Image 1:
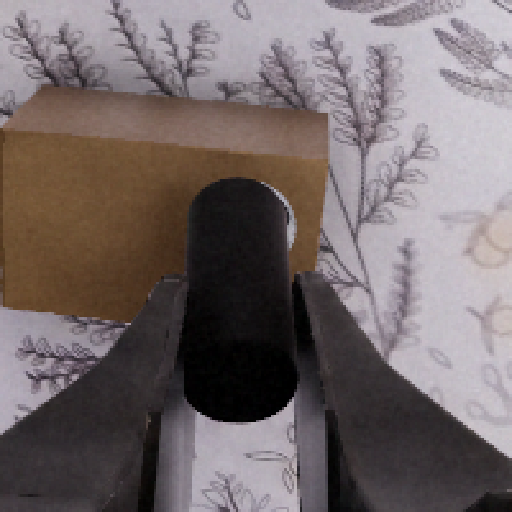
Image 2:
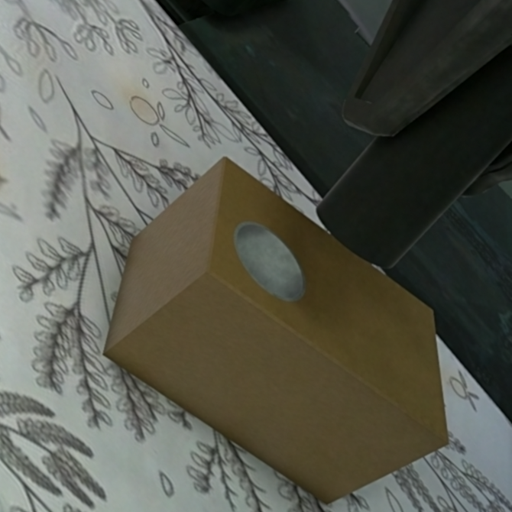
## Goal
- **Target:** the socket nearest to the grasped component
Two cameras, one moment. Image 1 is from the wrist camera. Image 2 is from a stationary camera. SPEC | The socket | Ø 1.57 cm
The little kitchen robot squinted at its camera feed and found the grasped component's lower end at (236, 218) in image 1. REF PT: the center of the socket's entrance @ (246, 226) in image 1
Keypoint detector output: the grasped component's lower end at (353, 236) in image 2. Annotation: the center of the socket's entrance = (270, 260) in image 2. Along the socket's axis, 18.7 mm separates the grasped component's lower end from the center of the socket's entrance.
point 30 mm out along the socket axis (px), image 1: (231, 303)
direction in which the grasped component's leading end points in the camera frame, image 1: [-0.04, -0.61, 0.79]
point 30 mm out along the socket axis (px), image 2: (402, 159)
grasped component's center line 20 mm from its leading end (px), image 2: (440, 139)
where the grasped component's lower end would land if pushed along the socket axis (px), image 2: (271, 296)
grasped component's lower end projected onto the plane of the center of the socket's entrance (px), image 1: (245, 177)
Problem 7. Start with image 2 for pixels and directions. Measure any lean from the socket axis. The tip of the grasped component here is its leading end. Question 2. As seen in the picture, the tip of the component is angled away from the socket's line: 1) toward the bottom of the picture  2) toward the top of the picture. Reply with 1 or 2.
1
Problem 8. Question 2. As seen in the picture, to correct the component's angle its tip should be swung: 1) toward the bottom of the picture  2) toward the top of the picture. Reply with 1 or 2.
2
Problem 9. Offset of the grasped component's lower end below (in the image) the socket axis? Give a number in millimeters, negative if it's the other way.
5.1
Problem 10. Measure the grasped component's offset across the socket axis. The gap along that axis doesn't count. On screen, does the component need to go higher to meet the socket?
Yes
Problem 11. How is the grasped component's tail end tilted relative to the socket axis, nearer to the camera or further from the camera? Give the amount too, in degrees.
9° further
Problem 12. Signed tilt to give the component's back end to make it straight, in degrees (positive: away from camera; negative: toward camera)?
-9°
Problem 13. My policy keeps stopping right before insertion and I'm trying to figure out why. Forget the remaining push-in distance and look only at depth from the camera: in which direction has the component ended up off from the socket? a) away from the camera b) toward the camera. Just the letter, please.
b
